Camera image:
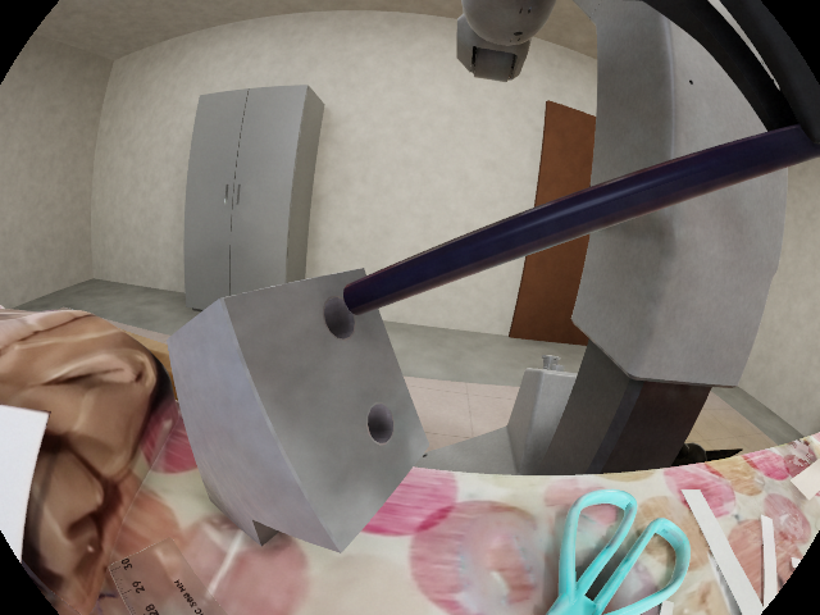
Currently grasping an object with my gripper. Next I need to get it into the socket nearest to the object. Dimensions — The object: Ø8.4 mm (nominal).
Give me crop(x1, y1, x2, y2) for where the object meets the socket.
crop(300, 230, 460, 390)
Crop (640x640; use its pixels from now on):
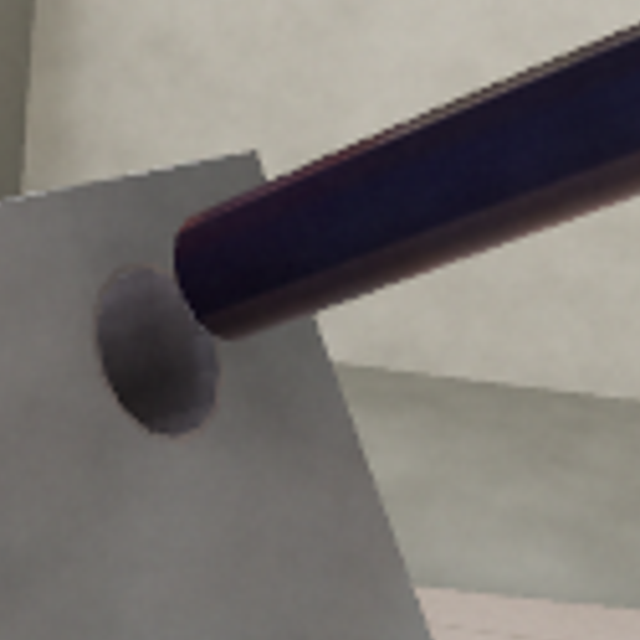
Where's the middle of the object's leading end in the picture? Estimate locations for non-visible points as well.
x=214, y=279
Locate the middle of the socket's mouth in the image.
x=160, y=352
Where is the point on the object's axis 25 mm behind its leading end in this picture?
x=571, y=137
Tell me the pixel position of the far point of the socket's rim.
x=211, y=331
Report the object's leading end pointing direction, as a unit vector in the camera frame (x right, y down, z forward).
[-0.84, 0.29, 0.47]
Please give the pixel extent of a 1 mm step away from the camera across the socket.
10.4
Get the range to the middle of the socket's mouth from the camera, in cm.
8.3 cm
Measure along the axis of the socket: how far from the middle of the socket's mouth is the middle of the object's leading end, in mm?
5.8 mm
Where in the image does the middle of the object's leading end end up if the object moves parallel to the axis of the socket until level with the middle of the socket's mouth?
x=148, y=304
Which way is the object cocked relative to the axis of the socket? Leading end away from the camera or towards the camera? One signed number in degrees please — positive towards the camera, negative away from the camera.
1.7
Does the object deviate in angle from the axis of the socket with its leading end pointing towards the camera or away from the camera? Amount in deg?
Towards, 1.7°
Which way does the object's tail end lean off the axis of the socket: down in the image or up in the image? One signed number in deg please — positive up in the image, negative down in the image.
0.9
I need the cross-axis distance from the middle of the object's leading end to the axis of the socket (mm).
3.1 mm
